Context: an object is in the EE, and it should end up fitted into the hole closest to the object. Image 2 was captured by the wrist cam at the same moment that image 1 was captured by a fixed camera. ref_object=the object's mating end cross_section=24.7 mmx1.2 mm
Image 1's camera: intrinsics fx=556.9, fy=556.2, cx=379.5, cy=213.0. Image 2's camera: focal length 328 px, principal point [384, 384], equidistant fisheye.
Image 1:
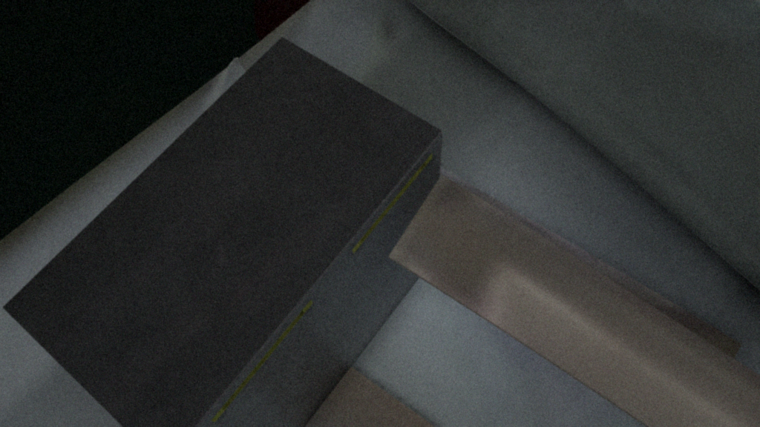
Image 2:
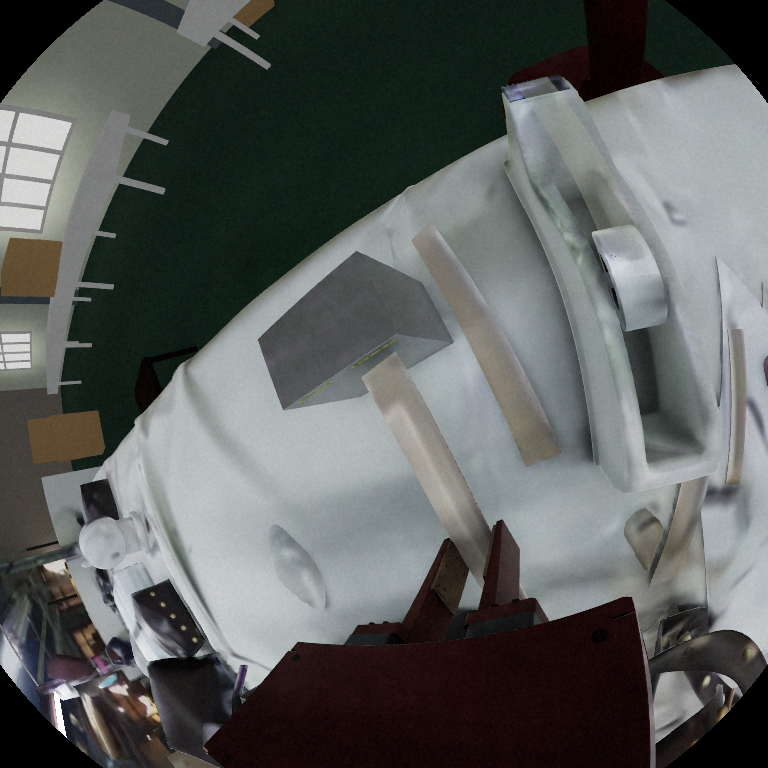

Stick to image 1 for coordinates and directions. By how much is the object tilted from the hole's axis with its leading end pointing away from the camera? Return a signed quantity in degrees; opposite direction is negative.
-5
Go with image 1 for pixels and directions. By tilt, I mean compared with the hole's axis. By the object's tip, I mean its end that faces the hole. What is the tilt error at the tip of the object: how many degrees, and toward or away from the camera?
5° toward the camera
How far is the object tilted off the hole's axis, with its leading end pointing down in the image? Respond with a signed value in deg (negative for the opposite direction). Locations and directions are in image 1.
1
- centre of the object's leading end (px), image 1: [413, 213]
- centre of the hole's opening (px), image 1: [394, 201]
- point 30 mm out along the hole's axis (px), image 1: [501, 272]
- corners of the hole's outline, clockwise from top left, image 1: [425, 161], [425, 166], [361, 243], [360, 240]
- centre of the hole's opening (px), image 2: [372, 354]
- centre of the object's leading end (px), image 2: [377, 363]
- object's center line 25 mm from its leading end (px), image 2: [401, 405]
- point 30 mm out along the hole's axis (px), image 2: [396, 406]
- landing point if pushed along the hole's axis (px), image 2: [373, 354]
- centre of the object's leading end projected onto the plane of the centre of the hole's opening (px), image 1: [394, 201]
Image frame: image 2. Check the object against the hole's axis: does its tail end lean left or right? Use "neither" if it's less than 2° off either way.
right
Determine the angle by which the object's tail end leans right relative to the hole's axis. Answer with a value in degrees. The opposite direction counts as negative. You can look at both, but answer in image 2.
5
